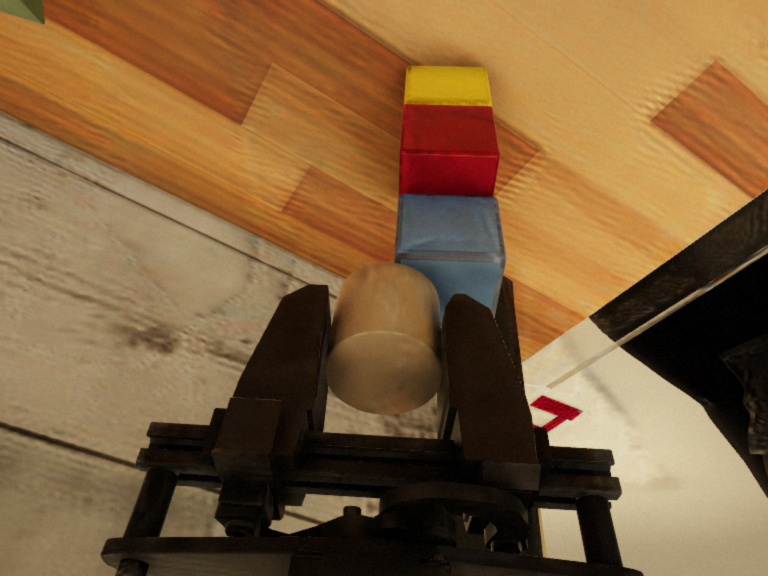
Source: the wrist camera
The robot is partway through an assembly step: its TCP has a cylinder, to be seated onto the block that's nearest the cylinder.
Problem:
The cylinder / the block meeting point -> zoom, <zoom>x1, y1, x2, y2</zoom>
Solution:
<zoom>220, 90, 580, 450</zoom>
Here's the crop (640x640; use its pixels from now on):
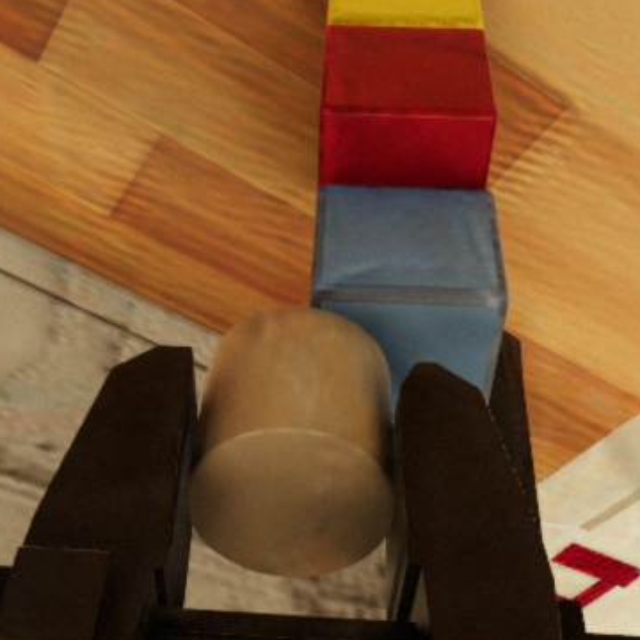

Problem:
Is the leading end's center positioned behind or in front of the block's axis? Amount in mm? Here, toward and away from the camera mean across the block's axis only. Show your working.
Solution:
Leading end at (298, 379), block at (402, 363)
Gap along the axis ≈ 2.4 mm
Pushed straight on, it lands at (299, 369)
Its miss has a component of 7.7 px away from the viewer
Scale that way ≈ 4.35 px/mm
Offset = 7.7 / 4.35 = 1.8 mm
=> Behind, 1.8 mm

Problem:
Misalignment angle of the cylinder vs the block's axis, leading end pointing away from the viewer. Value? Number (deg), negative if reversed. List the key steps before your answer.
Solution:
If it were straight, the cylinder would be seen about 46° from end-on
It's seen about 39° from end-on
Its rear end leans 46 - 39 = 7° toward the viewer, so its leading end points away from the viewer
=> 7

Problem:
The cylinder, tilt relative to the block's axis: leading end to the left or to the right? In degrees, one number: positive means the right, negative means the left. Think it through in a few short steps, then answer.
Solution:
Leading end at (298, 379)
20 mm back along its center line: (292, 465)
If it were straight, that would be at (291, 478)
The difference has a component of 1.5 px to the right
At about 6.85 px/mm, that's 1.5 / 6.85 = 0.2 mm
Its rear end leans asin(0.2 / 20) = 1° that way, so its leading end points to the left
=> -1
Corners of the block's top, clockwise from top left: (309, 291), (511, 298), (485, 427), (307, 419)
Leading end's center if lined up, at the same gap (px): (403, 374)
